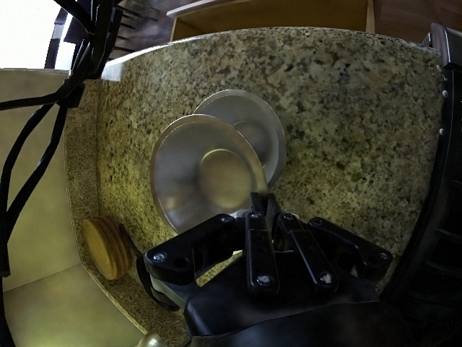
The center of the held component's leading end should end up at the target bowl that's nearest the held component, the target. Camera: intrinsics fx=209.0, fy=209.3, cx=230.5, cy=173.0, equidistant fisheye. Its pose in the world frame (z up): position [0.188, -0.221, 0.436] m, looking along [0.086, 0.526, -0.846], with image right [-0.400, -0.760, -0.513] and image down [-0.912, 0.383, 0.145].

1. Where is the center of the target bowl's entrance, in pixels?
(227, 148)
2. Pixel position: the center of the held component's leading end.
(223, 180)
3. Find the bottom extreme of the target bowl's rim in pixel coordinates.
(237, 200)
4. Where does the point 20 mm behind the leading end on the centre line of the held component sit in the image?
(213, 184)
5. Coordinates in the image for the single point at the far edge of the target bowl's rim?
(188, 158)
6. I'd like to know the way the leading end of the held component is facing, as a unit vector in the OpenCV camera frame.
[0.50, -0.17, 0.85]
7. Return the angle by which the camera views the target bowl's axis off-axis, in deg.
31.9
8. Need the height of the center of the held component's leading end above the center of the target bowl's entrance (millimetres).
17
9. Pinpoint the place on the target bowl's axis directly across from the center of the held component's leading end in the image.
(219, 149)
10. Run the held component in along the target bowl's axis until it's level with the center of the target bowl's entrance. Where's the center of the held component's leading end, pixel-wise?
(231, 178)
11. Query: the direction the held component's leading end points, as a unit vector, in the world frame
[0.03, 0.00, -1.00]
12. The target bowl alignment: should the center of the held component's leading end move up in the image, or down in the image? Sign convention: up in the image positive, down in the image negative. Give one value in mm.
35
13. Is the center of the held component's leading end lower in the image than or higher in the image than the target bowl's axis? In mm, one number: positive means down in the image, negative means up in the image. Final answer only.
35
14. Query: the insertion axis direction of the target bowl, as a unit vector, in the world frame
[0.00, 0.00, -1.00]
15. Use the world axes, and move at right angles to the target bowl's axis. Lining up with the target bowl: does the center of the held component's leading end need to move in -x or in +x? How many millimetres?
33 mm +x
